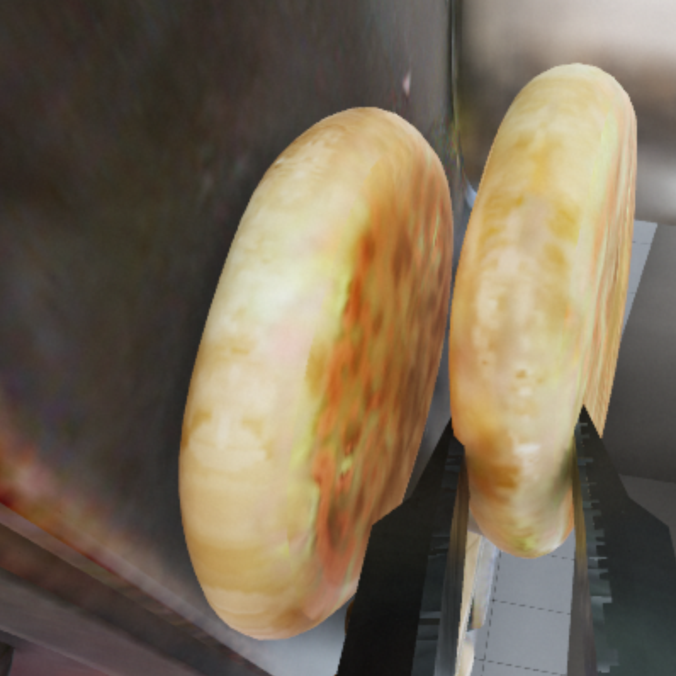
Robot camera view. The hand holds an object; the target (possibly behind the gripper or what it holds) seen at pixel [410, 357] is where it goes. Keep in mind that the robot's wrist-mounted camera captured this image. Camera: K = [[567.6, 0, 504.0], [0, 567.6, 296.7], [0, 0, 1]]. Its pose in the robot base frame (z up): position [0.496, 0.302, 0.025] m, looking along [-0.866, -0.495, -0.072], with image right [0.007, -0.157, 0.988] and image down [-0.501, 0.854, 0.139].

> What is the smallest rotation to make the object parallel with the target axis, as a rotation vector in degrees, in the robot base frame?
[5, -10, 0]
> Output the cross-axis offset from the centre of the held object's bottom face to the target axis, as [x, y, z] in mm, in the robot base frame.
[2.1, 21.9, 0.0]
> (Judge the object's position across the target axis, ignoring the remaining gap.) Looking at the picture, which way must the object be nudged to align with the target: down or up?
Down
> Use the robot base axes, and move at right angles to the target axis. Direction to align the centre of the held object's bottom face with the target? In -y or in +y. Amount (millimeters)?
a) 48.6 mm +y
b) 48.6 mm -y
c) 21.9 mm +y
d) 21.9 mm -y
c
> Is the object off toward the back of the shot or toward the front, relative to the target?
Toward the back
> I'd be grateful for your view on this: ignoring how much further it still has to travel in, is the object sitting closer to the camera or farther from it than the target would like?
farther
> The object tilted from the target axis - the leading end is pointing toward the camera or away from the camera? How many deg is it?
Away, 11.6°
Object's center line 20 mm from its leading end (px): [595, 309]
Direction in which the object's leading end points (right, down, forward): [-0.96, -0.12, 0.27]
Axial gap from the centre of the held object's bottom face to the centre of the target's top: 24.5 mm
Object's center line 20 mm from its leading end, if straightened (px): [595, 310]
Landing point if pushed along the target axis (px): [430, 286]
